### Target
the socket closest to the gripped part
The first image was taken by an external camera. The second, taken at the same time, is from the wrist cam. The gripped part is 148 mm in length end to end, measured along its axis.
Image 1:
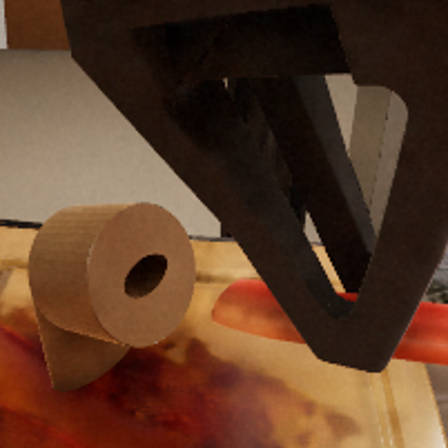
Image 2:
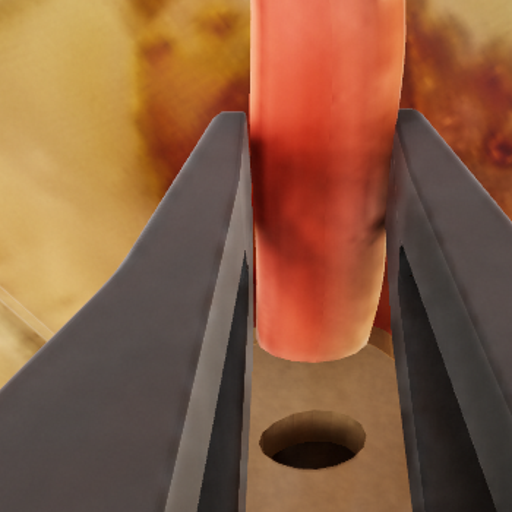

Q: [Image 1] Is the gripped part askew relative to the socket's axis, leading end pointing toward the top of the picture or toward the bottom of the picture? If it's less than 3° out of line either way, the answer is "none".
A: up
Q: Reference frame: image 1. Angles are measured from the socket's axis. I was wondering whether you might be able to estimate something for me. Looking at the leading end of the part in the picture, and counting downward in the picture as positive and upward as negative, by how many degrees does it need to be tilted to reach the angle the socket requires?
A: +4°
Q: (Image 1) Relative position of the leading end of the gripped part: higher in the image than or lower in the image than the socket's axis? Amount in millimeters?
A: 4.4 mm lower
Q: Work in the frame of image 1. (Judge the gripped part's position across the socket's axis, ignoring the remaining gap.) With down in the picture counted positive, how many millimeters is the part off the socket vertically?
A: 4.4 mm
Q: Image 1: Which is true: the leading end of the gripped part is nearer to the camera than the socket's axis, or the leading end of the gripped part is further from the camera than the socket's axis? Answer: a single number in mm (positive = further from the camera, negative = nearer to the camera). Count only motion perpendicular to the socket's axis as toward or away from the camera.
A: 2.6
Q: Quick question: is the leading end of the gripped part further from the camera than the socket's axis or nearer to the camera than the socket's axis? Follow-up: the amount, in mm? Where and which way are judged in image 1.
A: 2.6 mm further
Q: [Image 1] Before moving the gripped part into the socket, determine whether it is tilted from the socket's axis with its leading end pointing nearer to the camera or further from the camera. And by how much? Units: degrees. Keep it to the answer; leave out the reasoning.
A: 2° nearer
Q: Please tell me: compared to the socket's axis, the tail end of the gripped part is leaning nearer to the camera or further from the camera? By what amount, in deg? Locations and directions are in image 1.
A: 2° further
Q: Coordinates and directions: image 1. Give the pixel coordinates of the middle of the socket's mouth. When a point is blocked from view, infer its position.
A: (146, 275)
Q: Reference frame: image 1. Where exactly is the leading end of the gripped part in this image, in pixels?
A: (225, 300)
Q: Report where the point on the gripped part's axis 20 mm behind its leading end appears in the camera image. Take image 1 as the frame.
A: (297, 313)
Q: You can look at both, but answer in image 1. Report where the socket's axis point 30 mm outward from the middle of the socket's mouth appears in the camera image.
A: (234, 283)
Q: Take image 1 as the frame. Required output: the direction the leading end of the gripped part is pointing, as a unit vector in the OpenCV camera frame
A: [-0.77, 0.01, 0.63]
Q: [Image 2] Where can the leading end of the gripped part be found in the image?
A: (317, 341)
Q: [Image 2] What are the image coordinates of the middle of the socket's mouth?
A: (312, 439)
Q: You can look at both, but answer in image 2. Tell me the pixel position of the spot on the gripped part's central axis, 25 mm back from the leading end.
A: (320, 237)
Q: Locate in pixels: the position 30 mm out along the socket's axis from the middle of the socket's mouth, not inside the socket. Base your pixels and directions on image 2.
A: (315, 363)
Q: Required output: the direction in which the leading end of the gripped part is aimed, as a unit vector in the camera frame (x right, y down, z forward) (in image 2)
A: [-0.05, 0.60, 0.79]
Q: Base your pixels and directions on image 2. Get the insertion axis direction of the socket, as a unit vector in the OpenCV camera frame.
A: [-0.05, 0.54, 0.84]
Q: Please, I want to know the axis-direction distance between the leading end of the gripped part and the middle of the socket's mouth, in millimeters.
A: 25.9
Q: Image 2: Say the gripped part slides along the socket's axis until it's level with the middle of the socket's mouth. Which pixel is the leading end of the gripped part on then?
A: (314, 408)
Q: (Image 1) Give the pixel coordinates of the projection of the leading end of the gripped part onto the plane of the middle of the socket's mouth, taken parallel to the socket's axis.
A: (152, 292)
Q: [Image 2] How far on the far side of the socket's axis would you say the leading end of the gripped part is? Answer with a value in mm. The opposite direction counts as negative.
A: 5.1
